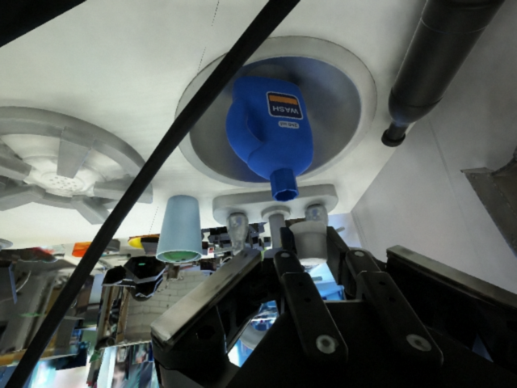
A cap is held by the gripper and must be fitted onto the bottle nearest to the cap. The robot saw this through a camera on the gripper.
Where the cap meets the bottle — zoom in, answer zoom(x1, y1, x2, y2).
zoom(230, 140, 370, 280)
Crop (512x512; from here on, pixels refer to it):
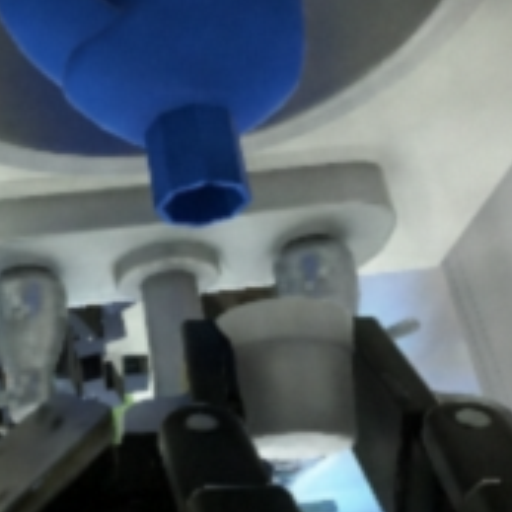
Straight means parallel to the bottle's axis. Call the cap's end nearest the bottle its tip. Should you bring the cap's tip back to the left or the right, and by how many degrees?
The left, 6°
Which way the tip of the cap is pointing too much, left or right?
It points too much to the right.
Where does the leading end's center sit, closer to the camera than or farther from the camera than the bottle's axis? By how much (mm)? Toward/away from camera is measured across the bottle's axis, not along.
Closer, 3.0 mm
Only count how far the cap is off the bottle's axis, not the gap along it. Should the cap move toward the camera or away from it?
away
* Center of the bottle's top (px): x=203, y=205
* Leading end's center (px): x=281, y=322
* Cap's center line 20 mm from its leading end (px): x=292, y=430
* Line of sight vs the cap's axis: 69°
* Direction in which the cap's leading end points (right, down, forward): [0.00, -0.87, 0.49]
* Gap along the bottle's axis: 29.1 mm
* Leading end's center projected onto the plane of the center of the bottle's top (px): x=252, y=188
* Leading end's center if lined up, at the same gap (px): x=227, y=337
